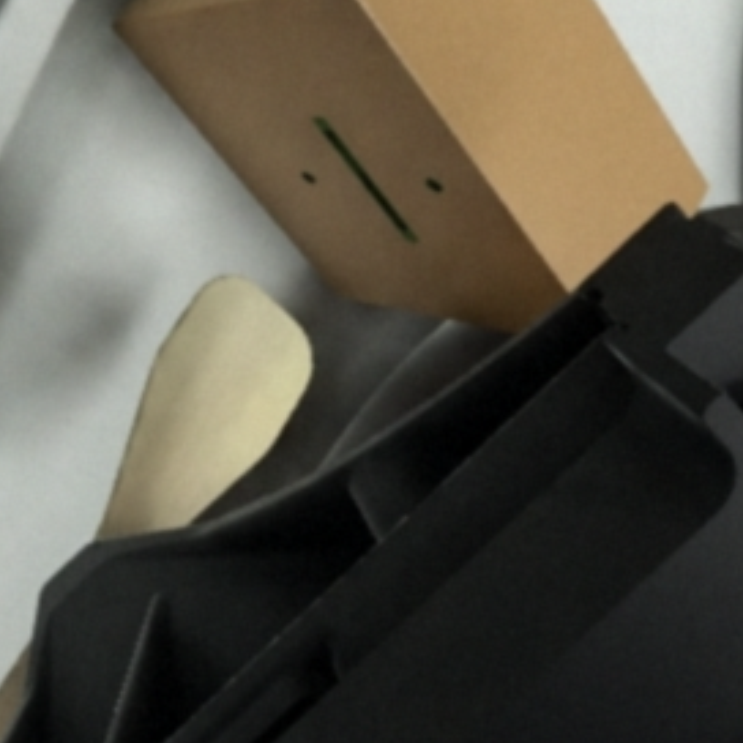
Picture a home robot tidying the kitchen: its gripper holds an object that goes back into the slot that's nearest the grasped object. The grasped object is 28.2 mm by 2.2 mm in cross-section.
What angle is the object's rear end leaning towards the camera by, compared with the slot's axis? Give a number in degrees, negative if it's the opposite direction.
6

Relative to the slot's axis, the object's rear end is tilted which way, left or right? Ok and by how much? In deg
right, 4 deg

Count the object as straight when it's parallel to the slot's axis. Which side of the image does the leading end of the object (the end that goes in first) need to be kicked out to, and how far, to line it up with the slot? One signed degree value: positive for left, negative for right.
-4°

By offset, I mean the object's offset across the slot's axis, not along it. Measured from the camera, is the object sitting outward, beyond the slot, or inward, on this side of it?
Outward

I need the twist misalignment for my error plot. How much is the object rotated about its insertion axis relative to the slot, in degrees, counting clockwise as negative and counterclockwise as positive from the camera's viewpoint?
11°

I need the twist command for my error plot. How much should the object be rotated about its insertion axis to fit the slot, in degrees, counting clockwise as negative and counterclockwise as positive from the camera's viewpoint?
-11°
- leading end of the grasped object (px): (275, 303)
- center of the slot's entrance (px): (366, 181)
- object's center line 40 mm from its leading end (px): (160, 485)
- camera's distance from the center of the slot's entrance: 21.5 cm
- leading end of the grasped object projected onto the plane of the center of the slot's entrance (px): (362, 185)
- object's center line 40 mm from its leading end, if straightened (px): (145, 479)
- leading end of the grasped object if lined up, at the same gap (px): (278, 301)
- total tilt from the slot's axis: 7 deg
